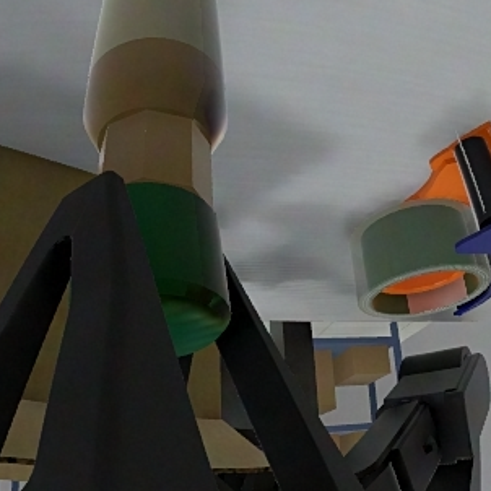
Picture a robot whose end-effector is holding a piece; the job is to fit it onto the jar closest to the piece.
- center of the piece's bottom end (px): (146,233)
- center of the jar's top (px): (151,214)
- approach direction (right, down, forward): [0.00, -0.90, 0.44]
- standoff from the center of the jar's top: 0.51 cm
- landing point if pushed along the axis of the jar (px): (147,213)
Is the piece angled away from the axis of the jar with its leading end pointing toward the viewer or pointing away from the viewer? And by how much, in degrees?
away, 8°
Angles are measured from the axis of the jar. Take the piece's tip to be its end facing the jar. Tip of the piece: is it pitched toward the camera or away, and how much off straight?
Away, 8°
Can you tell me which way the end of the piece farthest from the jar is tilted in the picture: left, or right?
Right
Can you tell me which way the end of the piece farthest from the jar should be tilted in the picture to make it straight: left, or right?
Left
